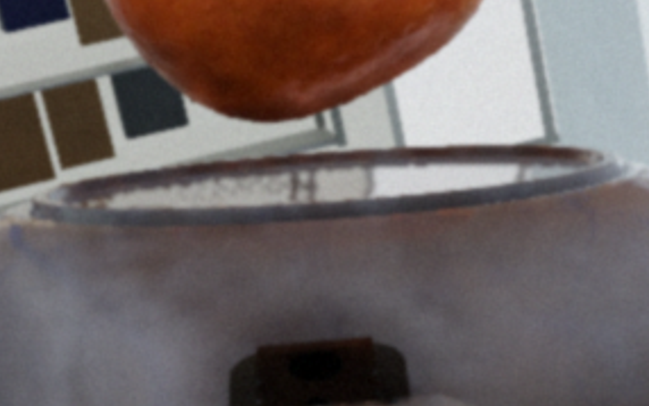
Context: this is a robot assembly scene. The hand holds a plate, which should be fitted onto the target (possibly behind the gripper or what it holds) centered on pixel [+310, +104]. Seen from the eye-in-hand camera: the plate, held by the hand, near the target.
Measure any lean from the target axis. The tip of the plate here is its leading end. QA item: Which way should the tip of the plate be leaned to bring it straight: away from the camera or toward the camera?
The tip should be leaned 5° toward the camera.

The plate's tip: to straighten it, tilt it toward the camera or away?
Toward, by 5°.

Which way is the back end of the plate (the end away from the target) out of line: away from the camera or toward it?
Toward it

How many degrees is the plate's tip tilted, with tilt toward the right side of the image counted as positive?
8°
